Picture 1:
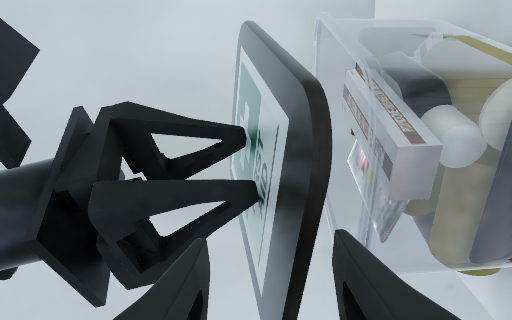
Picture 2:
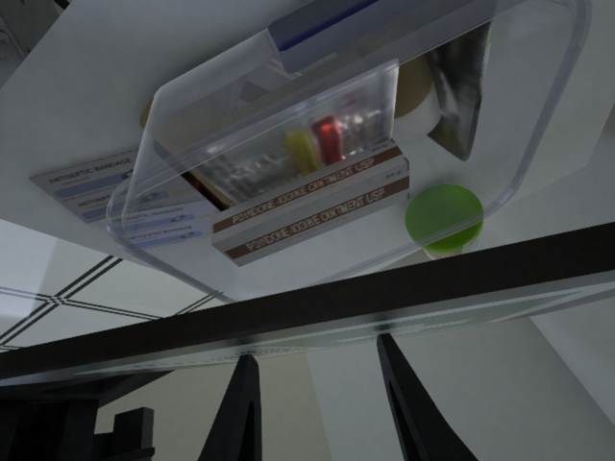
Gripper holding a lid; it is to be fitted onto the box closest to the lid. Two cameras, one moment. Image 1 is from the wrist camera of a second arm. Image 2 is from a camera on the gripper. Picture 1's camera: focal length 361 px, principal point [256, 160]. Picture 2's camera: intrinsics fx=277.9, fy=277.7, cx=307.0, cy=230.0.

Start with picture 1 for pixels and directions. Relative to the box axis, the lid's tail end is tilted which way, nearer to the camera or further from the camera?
nearer
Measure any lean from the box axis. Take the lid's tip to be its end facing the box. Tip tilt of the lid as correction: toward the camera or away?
As correction, the tip should be tilted 14° toward the camera.
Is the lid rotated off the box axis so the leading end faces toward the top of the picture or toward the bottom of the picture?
down
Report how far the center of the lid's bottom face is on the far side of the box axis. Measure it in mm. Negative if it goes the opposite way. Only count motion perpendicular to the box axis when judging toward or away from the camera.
-25.3
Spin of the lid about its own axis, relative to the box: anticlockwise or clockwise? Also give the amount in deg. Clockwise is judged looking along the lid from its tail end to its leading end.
1° anticlockwise
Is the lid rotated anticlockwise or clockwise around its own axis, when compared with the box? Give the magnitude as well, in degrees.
1° anticlockwise
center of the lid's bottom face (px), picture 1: [261, 154]
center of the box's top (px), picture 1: [328, 129]
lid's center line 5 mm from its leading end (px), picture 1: [253, 154]
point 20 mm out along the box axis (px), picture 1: [298, 130]
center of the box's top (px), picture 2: [353, 215]
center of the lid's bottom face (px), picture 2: [324, 326]
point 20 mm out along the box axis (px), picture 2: [369, 249]
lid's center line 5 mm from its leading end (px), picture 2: [326, 340]
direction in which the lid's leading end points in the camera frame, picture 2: [-0.13, -0.90, 0.43]
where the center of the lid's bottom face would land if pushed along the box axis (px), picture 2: [297, 238]
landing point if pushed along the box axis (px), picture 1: [335, 152]
